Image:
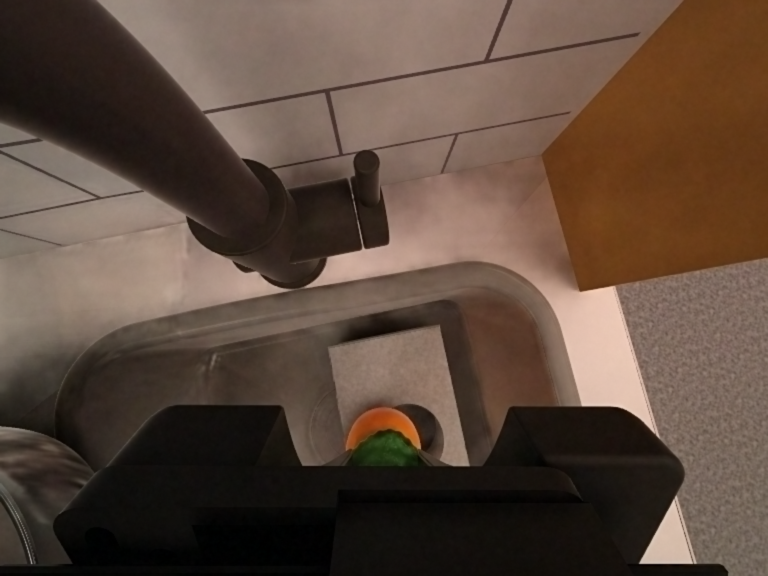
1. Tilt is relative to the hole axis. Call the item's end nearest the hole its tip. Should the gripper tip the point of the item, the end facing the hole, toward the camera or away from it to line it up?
Toward the camera
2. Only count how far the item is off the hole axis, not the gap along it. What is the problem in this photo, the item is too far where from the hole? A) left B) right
A
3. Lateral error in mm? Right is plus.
-13.3 mm
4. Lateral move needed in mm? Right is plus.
13.3 mm
